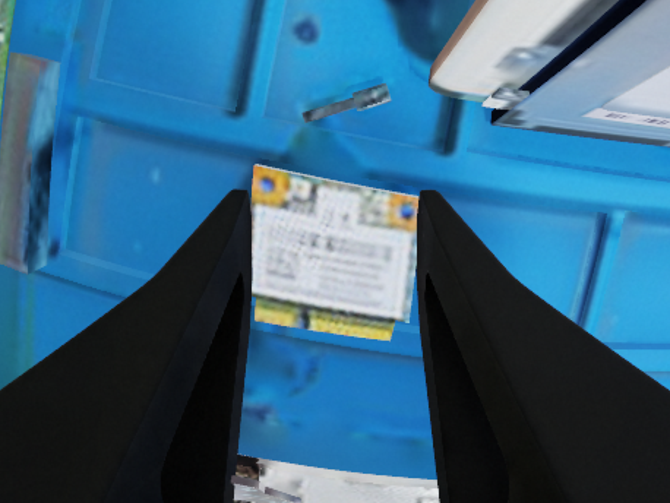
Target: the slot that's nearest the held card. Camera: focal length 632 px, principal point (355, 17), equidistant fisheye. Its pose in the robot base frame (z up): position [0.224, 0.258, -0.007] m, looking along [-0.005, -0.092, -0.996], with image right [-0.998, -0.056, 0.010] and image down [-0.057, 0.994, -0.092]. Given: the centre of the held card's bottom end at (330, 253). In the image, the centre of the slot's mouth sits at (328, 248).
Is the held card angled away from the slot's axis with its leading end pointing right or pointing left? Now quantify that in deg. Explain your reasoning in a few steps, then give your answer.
Leading end at (330, 253)
10 mm back along its center line: (329, 265)
If it were straight, that would be at (328, 269)
The difference has a component of 0.3 px right
At about 5.89 px/mm, that's 0.3 / 5.89 = 0.1 mm
Its tail end leans asin(0.1 / 10) = 1° that way, so its leading end points left
Answer: Left, 1 degree
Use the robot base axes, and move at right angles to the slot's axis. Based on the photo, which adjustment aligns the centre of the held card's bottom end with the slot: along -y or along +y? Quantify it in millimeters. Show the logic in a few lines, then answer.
Move right ≈ -0.5 mm, along [-1.00, 0.05, 0.00]
Move farther from the camera ≈ 0.3 mm, along [0.05, 1.00, 0.00]
y: -0.5 × 0.05 + 0.3 × 1.0 = 0.3 mm
Answer: +y, 0.3 mm
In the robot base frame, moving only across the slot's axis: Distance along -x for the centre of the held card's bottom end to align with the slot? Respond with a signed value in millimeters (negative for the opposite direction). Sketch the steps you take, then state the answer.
Move right ≈ -0.5 mm, along [-1.00, 0.05, 0.00]
Move farther from the camera ≈ 0.3 mm, along [0.05, 1.00, 0.00]
x: -0.5 × -1.0 + 0.3 × 0.05 = 0.5 mm
Answer: -0.5
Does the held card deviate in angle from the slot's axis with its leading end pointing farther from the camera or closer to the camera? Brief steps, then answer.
Leading end at (330, 253)
10 mm back along its center line: (329, 265)
If it were straight, that would be at (328, 269)
The difference has a component of 3.9 px closer to the camera
At about 5.47 px/mm, that's 3.9 / 5.47 = 0.7 mm
Its tail end leans asin(0.7 / 10) = 4° that way, so its leading end points farther from the camera
Answer: Farther
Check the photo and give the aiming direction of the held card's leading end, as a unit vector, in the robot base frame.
[0.01, 0.07, -1.00]
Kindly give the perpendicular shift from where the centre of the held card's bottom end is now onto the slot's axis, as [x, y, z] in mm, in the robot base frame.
[0.5, 0.3, 0.0]
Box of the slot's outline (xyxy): [59, 115, 607, 348]
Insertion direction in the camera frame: [-0.01, 0.09, 1.00]
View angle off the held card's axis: 12 degrees
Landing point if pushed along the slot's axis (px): (331, 246)
